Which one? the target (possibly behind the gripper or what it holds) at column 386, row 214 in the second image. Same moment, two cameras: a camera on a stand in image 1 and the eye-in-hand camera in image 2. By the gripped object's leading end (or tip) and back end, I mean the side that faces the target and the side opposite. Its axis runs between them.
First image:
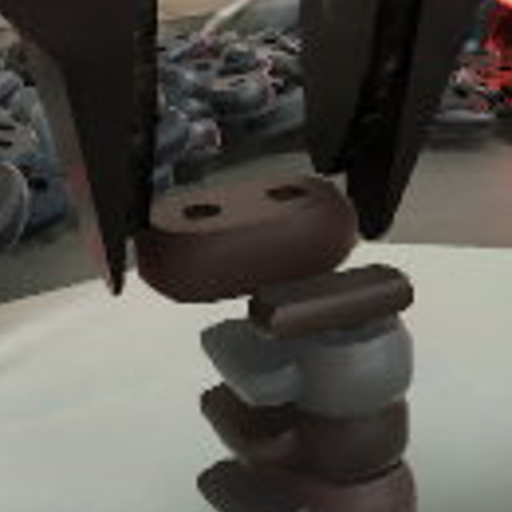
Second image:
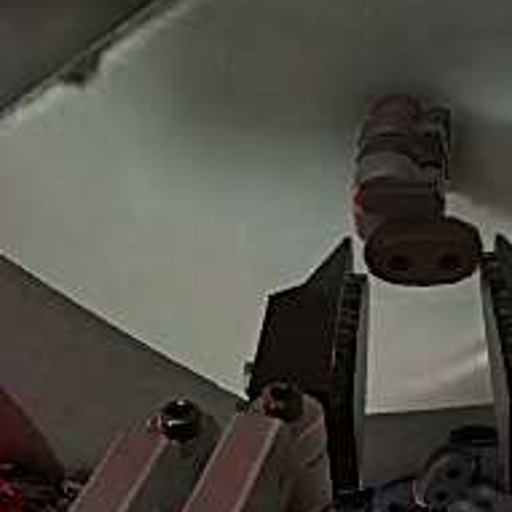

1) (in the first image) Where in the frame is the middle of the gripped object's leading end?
(249, 271)

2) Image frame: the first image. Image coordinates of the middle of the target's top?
(325, 308)

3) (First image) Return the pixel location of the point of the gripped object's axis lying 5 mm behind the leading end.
(245, 223)

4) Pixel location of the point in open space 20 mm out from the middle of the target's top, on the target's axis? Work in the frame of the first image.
(312, 114)

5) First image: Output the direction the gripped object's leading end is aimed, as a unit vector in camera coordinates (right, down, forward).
[0.07, 0.96, 0.28]

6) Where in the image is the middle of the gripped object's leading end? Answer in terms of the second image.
(422, 238)

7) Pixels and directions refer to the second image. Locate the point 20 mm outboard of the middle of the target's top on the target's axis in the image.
(385, 285)

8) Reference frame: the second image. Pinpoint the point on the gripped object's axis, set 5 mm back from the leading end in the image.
(423, 255)

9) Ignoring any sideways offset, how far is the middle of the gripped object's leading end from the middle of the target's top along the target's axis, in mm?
4.7 mm

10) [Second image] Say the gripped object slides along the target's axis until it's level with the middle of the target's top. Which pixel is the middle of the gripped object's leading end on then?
(422, 222)

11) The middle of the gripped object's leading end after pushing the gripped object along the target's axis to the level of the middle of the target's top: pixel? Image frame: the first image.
(253, 315)

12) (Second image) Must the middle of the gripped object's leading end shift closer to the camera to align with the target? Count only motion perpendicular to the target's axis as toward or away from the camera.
Yes

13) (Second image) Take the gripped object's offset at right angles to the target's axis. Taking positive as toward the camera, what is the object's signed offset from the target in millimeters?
-2.2 mm

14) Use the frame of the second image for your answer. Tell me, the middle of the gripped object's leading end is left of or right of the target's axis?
Right

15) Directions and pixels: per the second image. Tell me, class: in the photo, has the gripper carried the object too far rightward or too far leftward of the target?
It has carried it too far rightward.
